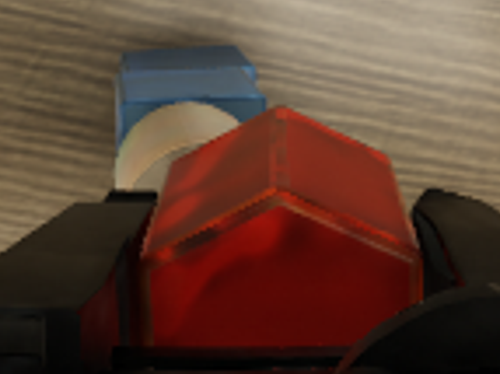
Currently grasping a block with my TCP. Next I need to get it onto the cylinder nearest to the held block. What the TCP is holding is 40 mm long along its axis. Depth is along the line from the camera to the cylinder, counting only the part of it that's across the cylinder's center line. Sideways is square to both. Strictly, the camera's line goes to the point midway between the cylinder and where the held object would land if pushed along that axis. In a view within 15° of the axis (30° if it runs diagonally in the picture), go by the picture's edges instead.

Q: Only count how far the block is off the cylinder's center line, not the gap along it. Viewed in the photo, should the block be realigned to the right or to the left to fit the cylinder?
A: Left

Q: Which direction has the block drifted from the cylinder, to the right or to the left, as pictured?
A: It has drifted to the right.

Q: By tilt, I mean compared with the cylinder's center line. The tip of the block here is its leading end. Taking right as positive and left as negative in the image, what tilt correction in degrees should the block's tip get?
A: -11°

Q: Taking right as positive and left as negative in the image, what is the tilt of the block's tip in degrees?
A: 11°
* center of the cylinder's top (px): (205, 222)
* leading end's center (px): (279, 216)
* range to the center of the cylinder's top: 17.6 cm
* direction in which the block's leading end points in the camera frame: [0.06, -0.12, 0.99]
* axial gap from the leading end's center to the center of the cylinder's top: 0.43 cm
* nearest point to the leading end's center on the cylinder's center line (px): (209, 230)
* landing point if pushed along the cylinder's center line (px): (274, 208)
